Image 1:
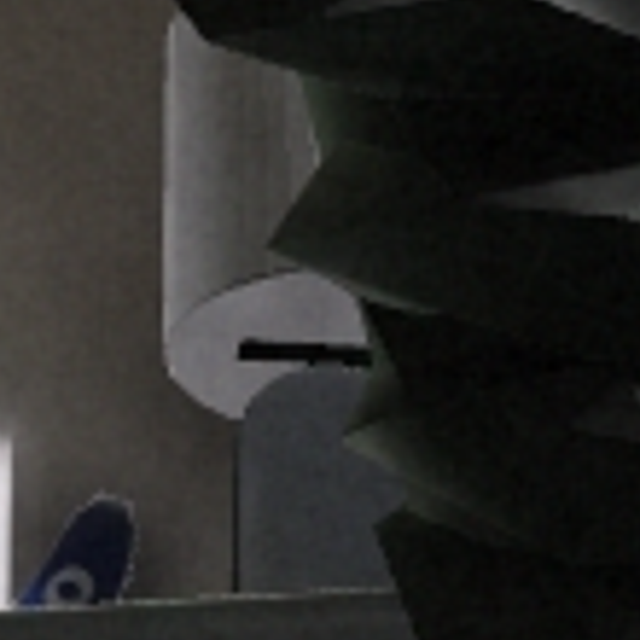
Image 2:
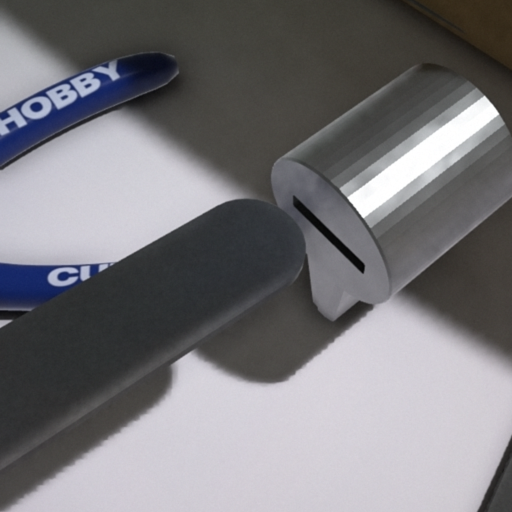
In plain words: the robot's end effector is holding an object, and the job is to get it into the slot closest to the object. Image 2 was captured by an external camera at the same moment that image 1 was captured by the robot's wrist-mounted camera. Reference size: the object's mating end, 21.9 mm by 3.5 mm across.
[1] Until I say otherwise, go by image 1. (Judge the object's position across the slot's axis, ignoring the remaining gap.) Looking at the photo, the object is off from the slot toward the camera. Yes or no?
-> Yes
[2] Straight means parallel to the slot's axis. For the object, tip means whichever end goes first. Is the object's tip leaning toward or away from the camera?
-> It's leaning away from the camera.
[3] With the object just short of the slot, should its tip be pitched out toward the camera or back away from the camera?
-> Out toward the camera
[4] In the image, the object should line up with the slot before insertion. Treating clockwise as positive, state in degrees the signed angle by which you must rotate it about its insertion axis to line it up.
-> -3°
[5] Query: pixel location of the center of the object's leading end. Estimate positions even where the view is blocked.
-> (338, 372)
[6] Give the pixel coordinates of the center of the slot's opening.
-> (343, 355)
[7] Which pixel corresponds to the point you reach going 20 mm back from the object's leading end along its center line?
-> (343, 534)
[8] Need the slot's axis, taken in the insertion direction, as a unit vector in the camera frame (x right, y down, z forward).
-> [-0.08, -0.87, 0.49]
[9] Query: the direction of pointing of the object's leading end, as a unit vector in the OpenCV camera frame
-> [-0.08, -0.79, 0.61]
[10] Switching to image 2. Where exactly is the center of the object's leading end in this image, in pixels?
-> (292, 222)
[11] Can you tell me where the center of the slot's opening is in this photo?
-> (328, 234)
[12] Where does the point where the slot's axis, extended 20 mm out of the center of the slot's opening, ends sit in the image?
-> (256, 288)
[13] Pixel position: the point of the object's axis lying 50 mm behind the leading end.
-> (72, 355)
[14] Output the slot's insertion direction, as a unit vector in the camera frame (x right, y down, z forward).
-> [0.70, -0.57, 0.43]
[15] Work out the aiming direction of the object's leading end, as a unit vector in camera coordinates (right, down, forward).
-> [0.70, -0.48, 0.53]
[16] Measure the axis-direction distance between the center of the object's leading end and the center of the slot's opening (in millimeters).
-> 8.0 mm
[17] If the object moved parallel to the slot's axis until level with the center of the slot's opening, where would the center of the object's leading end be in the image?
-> (321, 200)
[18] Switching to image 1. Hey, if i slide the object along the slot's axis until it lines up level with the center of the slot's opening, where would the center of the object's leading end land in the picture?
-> (336, 306)
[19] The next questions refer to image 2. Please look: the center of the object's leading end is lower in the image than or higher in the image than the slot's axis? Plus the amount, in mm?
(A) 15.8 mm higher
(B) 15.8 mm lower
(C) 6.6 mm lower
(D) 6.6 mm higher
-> D
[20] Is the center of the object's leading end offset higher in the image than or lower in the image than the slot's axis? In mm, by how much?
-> Higher, 6.6 mm
